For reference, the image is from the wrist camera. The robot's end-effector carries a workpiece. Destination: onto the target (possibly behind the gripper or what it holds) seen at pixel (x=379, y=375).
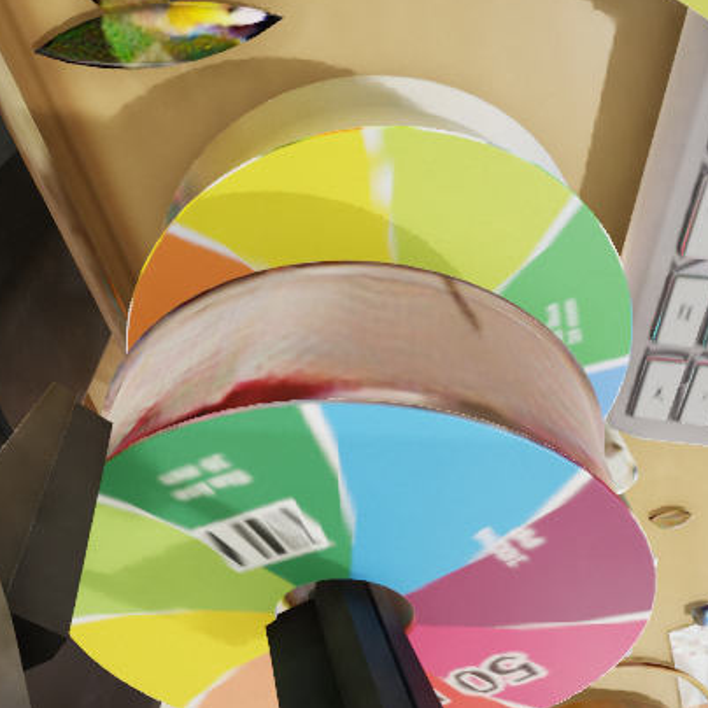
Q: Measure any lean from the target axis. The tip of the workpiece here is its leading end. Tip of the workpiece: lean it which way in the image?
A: Left
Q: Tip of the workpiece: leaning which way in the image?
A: Right
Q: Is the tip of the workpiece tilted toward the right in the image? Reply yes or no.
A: yes
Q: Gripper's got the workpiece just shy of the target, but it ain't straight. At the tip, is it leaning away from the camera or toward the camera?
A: Toward
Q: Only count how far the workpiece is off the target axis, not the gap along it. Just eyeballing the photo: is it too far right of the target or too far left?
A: It's too far left.
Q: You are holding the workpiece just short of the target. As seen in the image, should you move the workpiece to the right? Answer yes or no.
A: Yes
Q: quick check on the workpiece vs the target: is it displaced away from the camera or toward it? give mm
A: away from the camera, 10 mm
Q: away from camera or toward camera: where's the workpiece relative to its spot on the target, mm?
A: away from camera, 10 mm
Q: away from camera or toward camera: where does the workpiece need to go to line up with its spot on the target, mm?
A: toward camera, 10 mm
